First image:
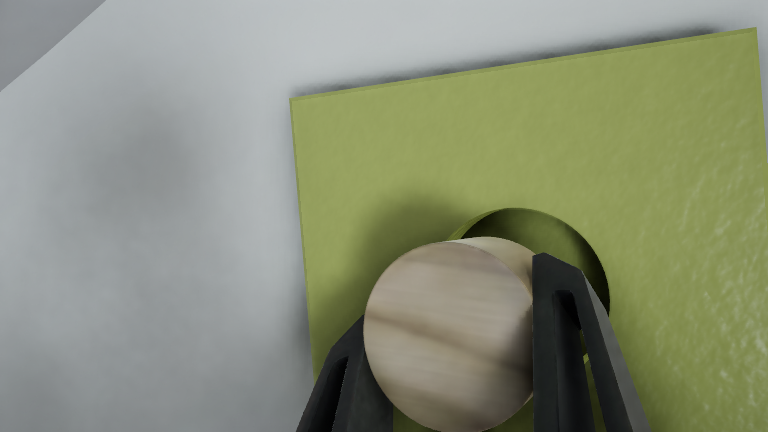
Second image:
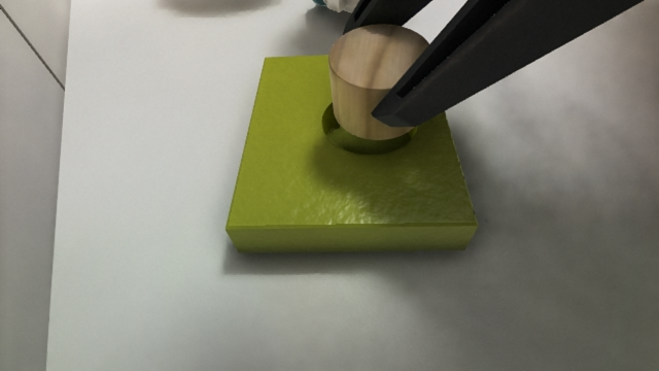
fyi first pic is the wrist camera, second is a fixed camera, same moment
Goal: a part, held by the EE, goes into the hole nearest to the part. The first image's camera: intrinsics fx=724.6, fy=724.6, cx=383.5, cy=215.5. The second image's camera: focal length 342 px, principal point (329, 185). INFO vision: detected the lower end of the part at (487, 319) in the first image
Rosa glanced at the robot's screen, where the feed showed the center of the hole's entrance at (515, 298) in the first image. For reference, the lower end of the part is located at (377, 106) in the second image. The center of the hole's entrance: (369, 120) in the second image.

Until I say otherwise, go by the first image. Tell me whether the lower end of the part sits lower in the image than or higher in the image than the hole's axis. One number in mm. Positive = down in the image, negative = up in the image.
2.7
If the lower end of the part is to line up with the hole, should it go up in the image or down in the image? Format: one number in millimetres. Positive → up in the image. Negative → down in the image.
2.7
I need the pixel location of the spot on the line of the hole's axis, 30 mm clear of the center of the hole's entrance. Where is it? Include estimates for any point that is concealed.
(479, 326)
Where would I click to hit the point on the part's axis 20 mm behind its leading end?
(451, 336)
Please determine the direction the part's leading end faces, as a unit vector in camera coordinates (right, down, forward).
[0.43, -0.02, 0.90]
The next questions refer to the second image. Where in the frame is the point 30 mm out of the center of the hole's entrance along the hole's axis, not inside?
(373, 46)
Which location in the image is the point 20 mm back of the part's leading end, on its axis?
(379, 58)
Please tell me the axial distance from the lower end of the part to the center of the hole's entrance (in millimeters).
9.2 mm
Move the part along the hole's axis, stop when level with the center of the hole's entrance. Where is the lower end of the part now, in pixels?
(376, 126)
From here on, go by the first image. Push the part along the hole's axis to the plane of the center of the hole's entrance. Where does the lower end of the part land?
(498, 311)
